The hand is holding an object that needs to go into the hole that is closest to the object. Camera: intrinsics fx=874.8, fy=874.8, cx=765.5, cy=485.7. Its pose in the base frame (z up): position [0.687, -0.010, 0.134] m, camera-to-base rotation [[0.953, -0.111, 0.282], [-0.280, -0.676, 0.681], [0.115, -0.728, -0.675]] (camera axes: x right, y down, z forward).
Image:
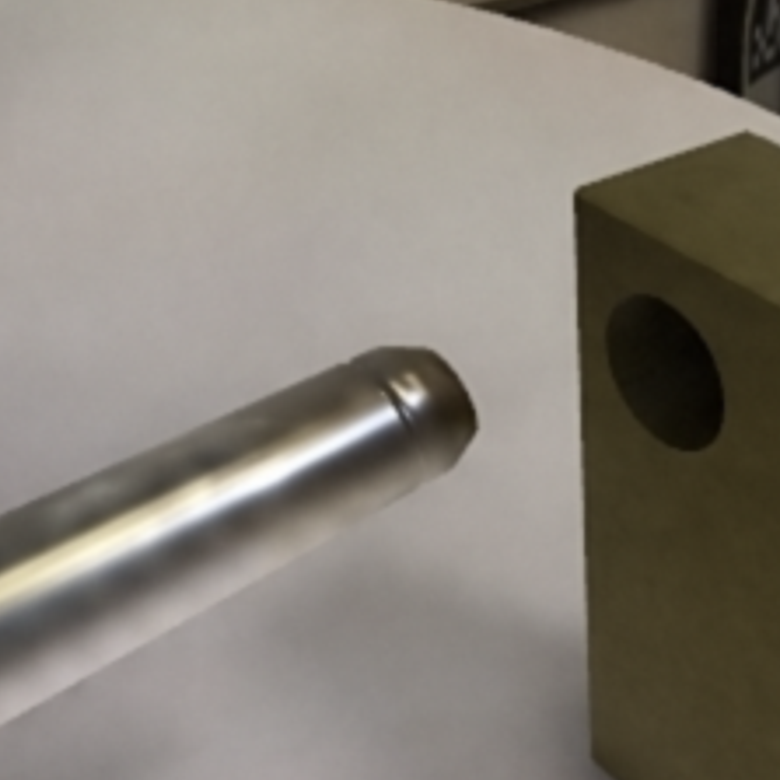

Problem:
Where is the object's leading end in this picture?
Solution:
(457, 390)
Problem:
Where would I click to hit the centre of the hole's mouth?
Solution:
(662, 375)
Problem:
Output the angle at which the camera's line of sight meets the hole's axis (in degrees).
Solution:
54°
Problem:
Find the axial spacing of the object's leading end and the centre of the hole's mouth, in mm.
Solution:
18 mm
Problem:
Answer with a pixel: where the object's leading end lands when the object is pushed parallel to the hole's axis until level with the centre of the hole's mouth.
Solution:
(619, 313)
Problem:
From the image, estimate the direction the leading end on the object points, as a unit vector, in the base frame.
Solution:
[0.84, 0.54, -0.01]
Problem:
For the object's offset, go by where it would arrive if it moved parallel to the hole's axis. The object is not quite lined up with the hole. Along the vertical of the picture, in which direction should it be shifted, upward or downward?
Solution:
Downward
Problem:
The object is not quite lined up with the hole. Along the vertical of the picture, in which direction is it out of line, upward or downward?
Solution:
Upward
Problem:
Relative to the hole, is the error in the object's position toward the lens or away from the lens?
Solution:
Away from the lens
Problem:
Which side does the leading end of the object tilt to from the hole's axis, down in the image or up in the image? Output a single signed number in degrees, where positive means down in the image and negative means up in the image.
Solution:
+1
